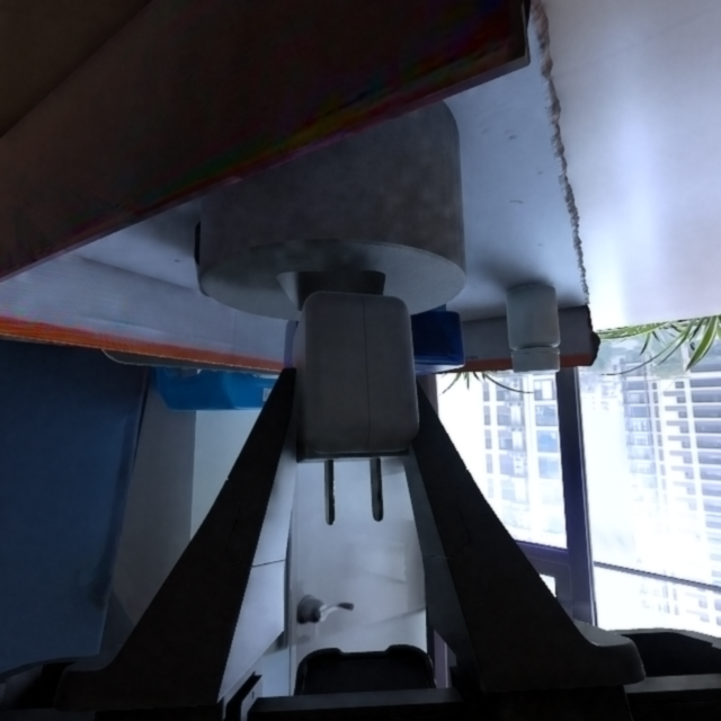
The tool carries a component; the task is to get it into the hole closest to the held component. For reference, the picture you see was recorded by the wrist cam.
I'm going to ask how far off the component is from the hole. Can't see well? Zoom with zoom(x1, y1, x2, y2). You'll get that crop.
zoom(110, 160, 490, 540)
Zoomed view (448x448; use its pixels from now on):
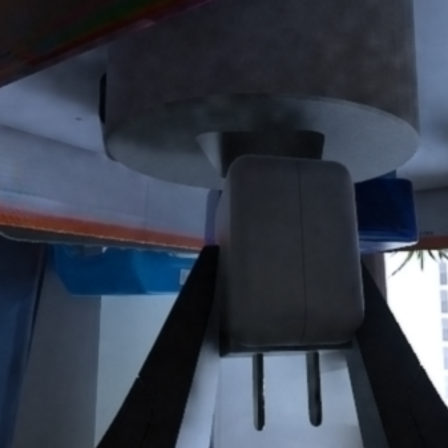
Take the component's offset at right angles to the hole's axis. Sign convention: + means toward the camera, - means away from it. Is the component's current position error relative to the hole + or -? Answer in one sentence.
The error is +.
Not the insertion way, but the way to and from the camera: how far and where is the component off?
7.2 mm too close to the camera
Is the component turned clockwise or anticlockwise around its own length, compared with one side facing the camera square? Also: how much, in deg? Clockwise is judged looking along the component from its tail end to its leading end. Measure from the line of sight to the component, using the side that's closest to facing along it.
13.1 degrees clockwise
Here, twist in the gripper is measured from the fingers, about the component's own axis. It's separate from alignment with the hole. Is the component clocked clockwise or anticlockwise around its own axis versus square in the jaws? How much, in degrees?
14.5 degrees clockwise
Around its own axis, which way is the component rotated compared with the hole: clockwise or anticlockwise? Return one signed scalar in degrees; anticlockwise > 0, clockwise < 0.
-15.4
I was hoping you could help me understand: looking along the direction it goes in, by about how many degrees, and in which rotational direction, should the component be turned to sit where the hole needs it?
15.4° counterclockwise
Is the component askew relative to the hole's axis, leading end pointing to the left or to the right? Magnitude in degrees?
1.2 degrees left
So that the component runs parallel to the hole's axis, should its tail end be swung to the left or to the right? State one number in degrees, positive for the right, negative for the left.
-1.2
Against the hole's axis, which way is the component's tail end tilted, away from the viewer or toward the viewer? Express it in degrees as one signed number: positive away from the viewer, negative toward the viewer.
-8.8
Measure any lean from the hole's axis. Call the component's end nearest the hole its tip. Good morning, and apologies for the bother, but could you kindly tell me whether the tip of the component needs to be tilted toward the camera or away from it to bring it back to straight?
Toward
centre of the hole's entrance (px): x=265, y=159
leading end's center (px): x=276, y=182
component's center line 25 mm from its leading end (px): x=279, y=278
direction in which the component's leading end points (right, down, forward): [-0.04, -0.96, 0.28]
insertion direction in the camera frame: [-0.02, -0.99, 0.13]
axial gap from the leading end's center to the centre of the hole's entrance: 8.4 mm
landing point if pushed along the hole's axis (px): x=275, y=151
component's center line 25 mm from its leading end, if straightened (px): x=277, y=280
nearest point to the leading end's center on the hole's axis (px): x=265, y=189
